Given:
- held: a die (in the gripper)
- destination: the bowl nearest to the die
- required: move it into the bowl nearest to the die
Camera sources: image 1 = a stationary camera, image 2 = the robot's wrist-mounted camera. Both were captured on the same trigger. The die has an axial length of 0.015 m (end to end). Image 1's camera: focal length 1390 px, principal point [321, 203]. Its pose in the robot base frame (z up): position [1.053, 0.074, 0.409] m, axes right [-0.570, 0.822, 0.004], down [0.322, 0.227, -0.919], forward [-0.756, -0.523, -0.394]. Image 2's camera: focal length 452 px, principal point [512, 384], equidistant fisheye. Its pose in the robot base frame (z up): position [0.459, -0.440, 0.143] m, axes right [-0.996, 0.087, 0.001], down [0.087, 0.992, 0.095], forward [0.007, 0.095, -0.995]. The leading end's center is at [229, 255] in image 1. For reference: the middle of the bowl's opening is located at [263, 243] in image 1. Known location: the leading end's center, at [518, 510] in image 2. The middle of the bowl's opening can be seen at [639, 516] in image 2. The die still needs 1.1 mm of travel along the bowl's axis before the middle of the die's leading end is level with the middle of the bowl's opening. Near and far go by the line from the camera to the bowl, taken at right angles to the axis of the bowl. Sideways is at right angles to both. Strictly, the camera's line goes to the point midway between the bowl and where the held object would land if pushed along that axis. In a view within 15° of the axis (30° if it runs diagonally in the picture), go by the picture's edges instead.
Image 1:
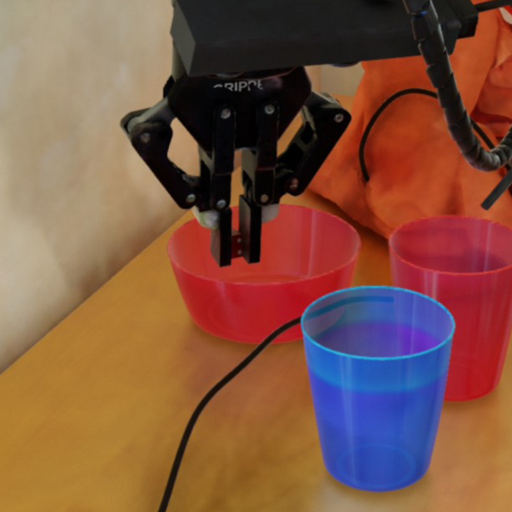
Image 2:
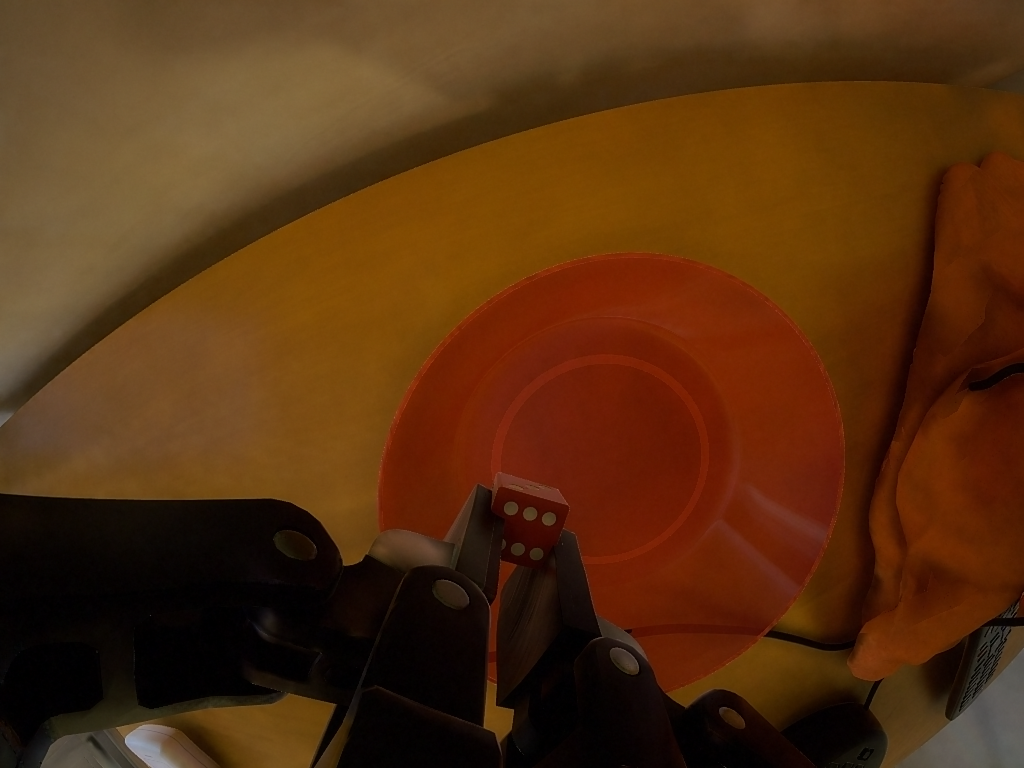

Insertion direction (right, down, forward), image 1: [0.00, 0.92, 0.39]
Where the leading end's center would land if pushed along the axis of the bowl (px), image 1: [229, 257]
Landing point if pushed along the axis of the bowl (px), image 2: [518, 508]
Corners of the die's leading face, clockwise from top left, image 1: [212, 254], [233, 249], [245, 256], [224, 261]
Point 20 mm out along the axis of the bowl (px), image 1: [263, 213]
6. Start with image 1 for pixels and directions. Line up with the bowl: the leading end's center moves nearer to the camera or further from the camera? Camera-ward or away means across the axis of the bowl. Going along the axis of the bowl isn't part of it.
Further
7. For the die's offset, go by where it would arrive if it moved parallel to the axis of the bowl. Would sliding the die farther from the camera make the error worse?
No
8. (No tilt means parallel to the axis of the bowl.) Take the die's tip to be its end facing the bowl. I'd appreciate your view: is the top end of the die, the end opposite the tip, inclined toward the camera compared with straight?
No
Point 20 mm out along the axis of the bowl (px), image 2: [666, 554]
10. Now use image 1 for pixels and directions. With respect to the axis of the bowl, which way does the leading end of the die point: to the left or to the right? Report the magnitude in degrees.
Right, 1°
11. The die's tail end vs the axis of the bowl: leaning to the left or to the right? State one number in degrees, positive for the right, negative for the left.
-1
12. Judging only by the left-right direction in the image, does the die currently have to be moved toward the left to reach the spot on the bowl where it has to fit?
No
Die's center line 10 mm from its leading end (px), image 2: [522, 524]
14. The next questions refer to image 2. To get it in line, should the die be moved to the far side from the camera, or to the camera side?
To the far side from the camera, 13.2 mm.
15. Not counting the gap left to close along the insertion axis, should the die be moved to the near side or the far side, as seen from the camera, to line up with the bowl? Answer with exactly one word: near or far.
far
